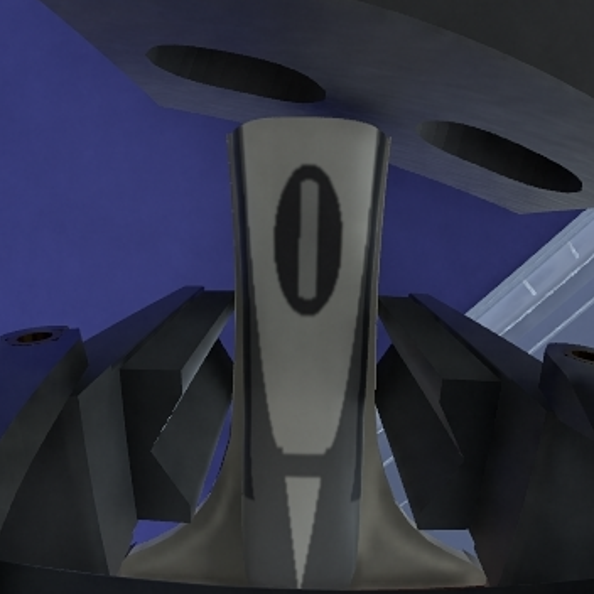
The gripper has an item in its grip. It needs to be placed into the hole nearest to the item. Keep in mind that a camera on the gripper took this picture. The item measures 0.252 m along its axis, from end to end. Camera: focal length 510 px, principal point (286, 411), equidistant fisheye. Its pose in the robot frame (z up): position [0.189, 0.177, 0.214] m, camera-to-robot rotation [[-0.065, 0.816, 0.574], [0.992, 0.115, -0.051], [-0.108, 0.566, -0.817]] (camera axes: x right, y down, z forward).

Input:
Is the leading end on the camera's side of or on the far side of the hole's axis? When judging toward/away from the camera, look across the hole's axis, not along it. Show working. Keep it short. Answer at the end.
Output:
Leading end at (308, 136), hole at (235, 74)
Gap along the axis ≈ 8.7 mm
Pushed straight in, it lands at (319, 101)
Its miss has a component of 4.0 px away from the camera
Scale that way ≈ 1.25 px/mm
Offset = 4.0 / 1.25 = 3.2 mm
=> far side
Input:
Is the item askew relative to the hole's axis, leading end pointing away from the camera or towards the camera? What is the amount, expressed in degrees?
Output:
12 deg away
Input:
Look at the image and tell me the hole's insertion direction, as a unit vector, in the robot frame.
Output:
[-0.94, 0.18, -0.29]
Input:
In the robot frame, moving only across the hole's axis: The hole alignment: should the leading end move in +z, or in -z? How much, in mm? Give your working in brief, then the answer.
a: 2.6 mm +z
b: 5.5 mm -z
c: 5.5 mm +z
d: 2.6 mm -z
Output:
Move right ≈ -19.0 mm, along [0.23, 0.97, -0.13]
Move away from the camera ≈ -3.2 mm, along [0.25, -0.18, -0.95]
z: -19.0 × -0.13 + -3.2 × -0.95 = 5.5 mm
=> c
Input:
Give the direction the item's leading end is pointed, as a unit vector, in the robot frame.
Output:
[-0.89, -0.09, -0.44]
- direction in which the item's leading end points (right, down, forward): [0.02, -0.99, -0.15]
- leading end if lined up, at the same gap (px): (223, 110)
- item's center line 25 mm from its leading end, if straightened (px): (277, 243)
